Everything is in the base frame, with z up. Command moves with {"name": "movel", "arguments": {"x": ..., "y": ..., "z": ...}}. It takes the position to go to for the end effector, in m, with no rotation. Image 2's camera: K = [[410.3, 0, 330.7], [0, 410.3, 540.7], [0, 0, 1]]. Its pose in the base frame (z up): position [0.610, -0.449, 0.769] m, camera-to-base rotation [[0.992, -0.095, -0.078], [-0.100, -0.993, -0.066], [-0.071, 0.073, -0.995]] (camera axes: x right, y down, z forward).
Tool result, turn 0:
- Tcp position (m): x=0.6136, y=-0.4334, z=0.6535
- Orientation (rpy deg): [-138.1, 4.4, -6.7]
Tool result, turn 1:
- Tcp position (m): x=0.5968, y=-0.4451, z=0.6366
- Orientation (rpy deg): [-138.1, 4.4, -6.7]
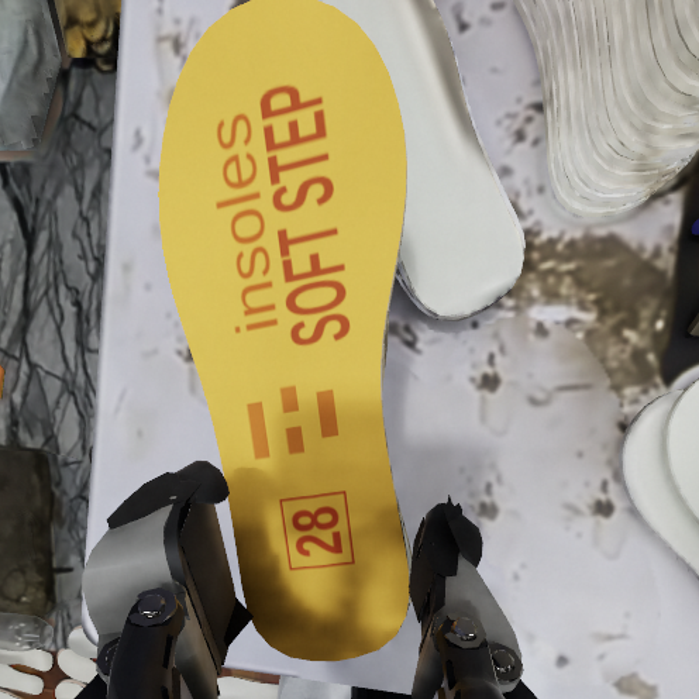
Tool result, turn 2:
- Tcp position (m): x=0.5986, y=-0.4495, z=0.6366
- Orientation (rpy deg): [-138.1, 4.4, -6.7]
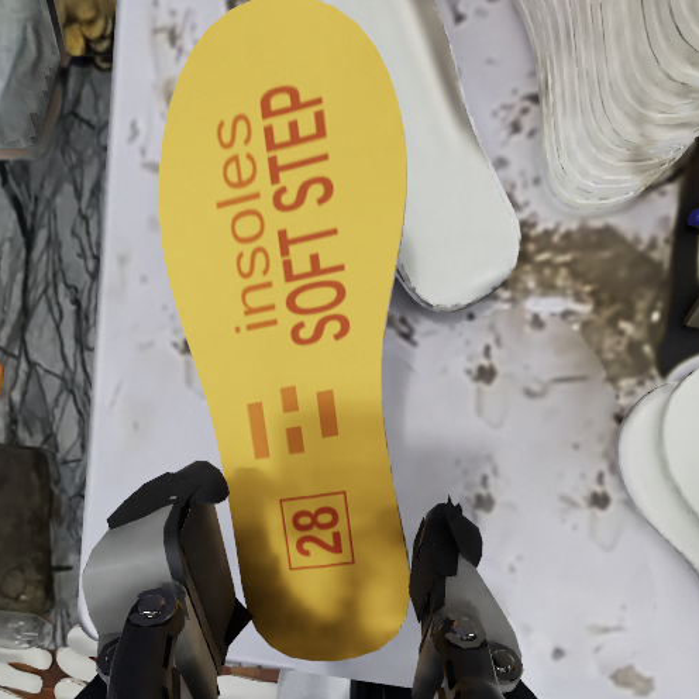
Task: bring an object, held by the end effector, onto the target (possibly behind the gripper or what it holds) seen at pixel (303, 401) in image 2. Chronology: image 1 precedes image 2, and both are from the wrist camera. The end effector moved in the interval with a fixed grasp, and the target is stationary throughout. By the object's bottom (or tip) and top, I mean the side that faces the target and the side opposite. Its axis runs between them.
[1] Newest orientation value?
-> [-138.1, 4.4, -6.7]
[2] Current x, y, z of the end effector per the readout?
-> x=0.5986, y=-0.4495, z=0.6366
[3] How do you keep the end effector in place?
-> {"name": "movel", "arguments": {"x": 0.5986, "y": -0.4495, "z": 0.6366}}
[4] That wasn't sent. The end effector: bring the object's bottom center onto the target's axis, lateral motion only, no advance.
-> {"name": "movel", "arguments": {"x": 0.5978, "y": -0.4501, "z": 0.6366}}
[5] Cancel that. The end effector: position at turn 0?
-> x=0.6136, y=-0.4334, z=0.6535
